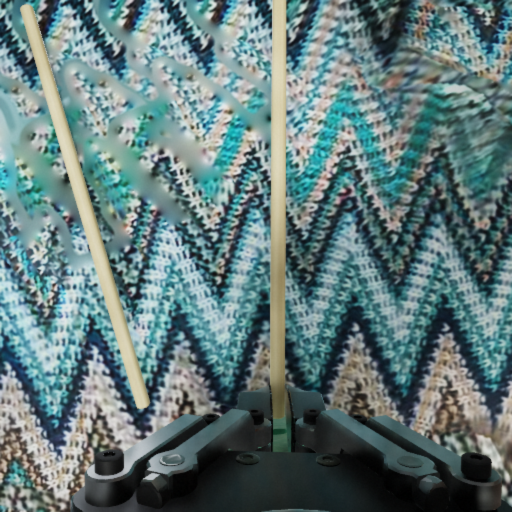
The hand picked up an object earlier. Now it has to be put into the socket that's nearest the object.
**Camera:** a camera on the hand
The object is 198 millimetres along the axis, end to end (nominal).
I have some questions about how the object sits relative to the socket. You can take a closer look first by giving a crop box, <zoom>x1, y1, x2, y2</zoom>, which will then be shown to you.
<zoom>230, 340, 350, 460</zoom>
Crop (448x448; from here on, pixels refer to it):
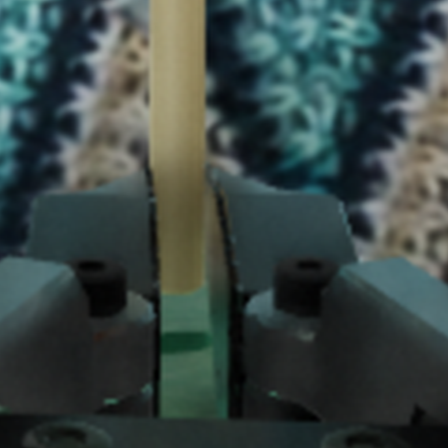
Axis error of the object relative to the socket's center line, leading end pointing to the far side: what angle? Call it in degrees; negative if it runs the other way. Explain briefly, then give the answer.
Leading end at (176, 290)
20 mm back along its center line: (177, 110)
If it were straight, that would be at (162, 112)
The difference has a component of 2.2 px to the far side
At about 1.89 px/mm, that's 2.2 / 1.89 = 1.2 mm
Its tail end leans asin(1.2 / 20) = 3° that way, so its leading end points to the near side
Answer: -3
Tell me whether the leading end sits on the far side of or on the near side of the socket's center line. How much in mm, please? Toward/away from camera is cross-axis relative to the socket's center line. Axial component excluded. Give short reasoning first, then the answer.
Leading end at (176, 290), socket at (179, 342)
Gap along the axis ≈ 4.7 mm
Pushed straight in, it lands at (179, 332)
Its miss has a component of 9.5 px to the far side
Scale that way ≈ 2.93 px/mm
Offset = 9.5 / 2.93 = 3.2 mm
Answer: 3.2 mm to the far side
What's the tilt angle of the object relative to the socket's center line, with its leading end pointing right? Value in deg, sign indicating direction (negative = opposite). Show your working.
Leading end at (176, 290)
20 mm back along its center line: (177, 110)
If it were straight, that would be at (162, 112)
The difference has a component of 14.8 px right
At about 8.91 px/mm, that's 14.8 / 8.91 = 1.7 mm
Its tail end leans asin(1.7 / 20) = 5° that way, so its leading end points left
Answer: -5
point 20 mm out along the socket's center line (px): (166, 161)
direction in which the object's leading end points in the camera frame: [-0.01, 1.00, -0.06]
